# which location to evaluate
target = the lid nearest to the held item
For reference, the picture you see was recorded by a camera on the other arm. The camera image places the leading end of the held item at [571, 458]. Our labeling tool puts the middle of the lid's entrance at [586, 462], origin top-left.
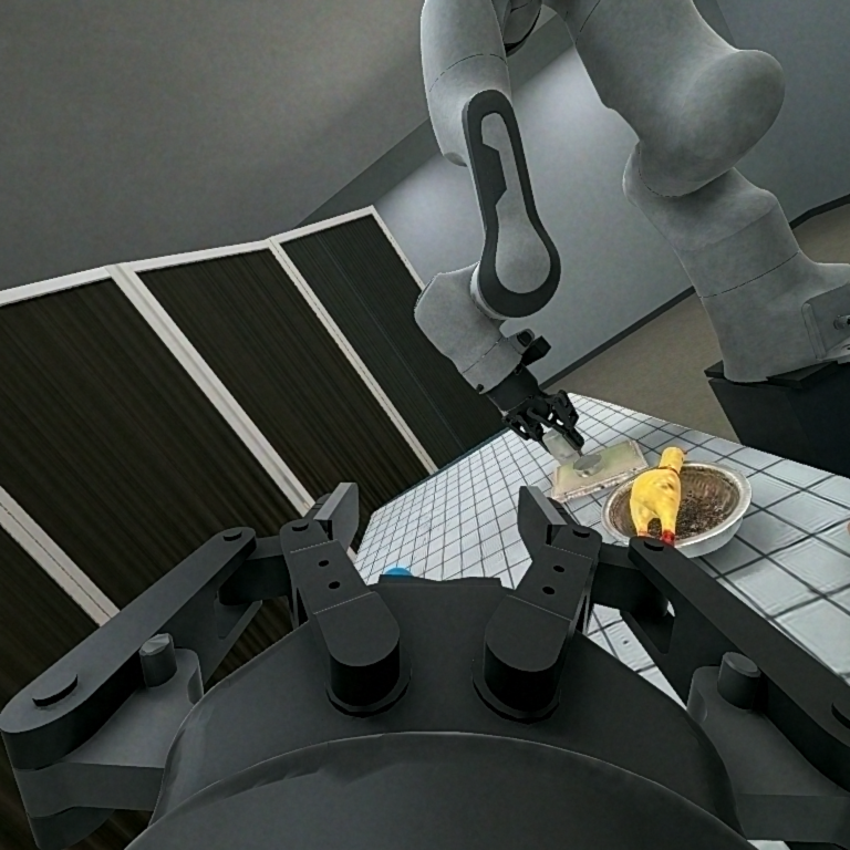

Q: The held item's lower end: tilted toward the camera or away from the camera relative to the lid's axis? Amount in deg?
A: Toward, 6 deg

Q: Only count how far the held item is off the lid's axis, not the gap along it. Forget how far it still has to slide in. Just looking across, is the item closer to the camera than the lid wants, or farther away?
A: farther away

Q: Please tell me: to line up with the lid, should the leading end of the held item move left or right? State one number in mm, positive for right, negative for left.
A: +17.5

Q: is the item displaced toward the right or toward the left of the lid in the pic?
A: toward the left
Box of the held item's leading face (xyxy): [559, 451, 583, 465]
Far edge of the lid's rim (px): [583, 457]
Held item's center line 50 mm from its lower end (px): [555, 433]
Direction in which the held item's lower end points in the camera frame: [0.54, 0.84, 0.05]
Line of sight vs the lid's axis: 63 deg
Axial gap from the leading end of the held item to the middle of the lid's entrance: 7.5 mm
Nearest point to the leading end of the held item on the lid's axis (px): [584, 458]
